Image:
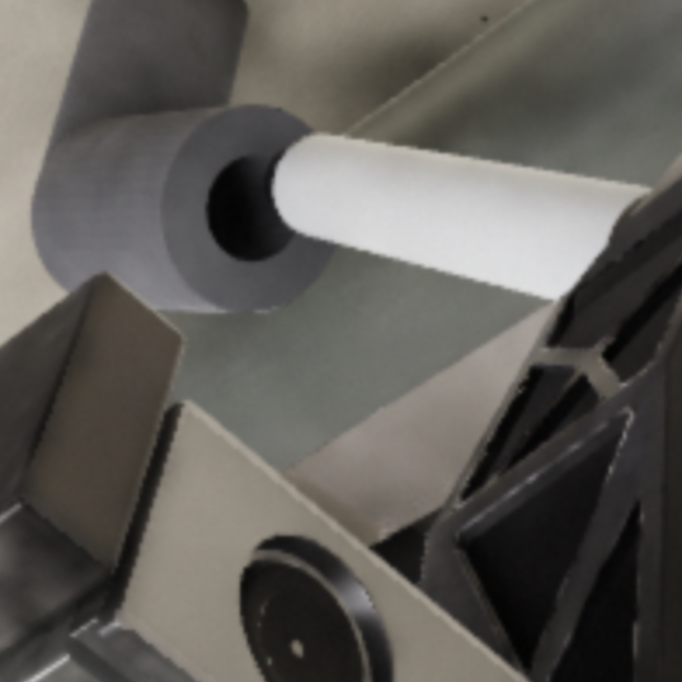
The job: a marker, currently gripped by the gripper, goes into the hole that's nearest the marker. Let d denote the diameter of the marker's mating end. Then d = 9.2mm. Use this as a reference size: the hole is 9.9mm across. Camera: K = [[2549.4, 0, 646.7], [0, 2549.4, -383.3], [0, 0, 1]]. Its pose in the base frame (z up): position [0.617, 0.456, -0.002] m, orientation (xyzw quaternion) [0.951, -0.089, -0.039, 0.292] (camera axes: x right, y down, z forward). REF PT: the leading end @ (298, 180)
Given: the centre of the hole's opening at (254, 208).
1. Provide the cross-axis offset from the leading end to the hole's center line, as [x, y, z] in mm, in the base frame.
[-2.6, 0.1, 3.1]
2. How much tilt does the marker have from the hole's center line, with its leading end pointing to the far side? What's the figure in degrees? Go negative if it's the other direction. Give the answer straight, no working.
+6
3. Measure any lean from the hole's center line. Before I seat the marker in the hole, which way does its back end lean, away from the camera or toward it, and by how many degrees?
Toward the camera, by 6 degrees.
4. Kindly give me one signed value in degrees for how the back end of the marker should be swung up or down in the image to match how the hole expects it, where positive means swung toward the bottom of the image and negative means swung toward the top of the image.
-5°
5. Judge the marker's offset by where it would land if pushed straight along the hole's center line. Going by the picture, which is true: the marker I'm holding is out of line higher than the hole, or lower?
higher
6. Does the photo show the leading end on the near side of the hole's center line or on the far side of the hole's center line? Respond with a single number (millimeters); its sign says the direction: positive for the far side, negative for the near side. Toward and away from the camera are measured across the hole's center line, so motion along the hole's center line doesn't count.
+3.3
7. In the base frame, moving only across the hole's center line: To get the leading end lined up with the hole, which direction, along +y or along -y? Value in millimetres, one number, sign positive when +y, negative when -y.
+0.1
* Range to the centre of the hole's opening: 25.0 cm
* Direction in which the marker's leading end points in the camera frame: [-0.48, 0.12, 0.87]
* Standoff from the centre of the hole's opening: 2.7 mm
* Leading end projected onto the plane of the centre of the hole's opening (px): (285, 181)
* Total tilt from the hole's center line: 8°
